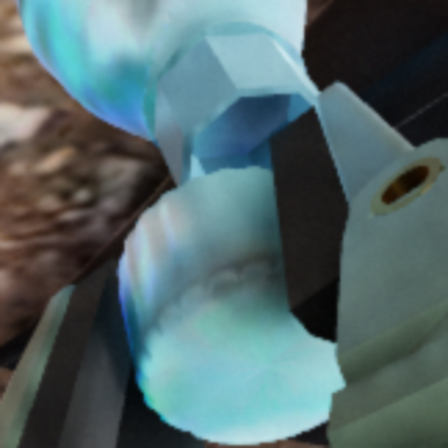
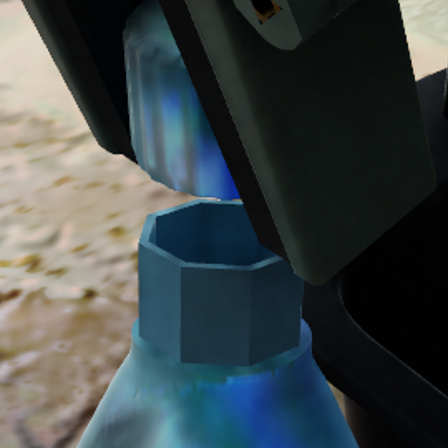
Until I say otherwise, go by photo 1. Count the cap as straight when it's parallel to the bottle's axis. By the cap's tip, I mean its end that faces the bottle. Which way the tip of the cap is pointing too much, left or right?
It points too much to the right.

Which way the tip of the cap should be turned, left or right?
It should be turned to the left.

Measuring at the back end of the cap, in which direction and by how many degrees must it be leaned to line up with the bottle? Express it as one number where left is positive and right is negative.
-5°

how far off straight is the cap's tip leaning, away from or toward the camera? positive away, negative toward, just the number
+7°

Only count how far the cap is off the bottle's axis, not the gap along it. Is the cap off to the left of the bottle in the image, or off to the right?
It's off to the left.

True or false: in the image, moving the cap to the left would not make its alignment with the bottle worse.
False

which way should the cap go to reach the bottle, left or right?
right
